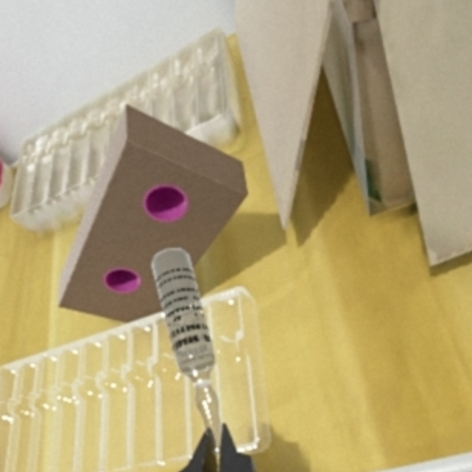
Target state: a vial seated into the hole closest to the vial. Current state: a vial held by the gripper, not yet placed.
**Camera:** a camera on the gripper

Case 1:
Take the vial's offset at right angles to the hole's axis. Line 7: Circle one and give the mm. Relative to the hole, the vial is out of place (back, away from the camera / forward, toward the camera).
Back, away from the camera, 6 mm
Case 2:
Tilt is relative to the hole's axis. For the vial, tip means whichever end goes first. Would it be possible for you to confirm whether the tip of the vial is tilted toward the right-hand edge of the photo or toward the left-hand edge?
It is tilted toward the left-hand edge.
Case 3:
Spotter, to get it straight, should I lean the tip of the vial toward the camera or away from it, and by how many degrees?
Away from the camera, 13°
